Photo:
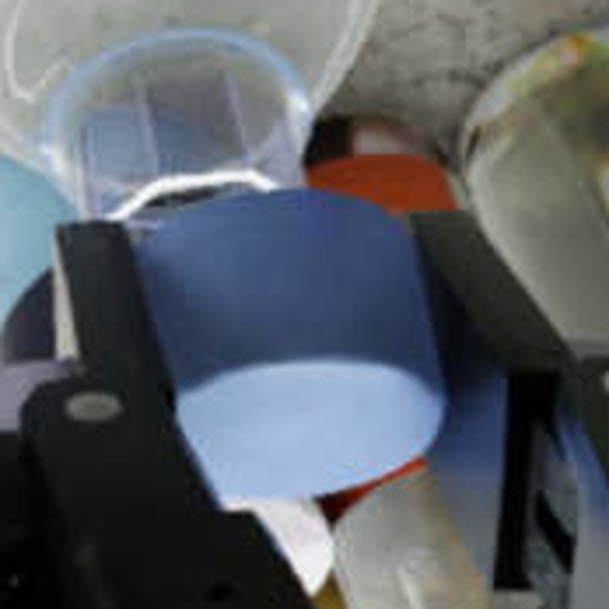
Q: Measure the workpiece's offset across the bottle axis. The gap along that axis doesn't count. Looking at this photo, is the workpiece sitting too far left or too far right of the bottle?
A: It's sitting too far right.
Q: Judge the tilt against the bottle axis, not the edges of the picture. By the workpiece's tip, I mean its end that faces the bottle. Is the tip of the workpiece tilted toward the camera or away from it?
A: toward
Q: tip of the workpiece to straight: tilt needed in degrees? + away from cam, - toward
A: +7°
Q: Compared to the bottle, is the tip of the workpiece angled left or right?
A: Right.
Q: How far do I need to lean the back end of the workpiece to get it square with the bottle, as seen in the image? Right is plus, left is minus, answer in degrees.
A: 4°
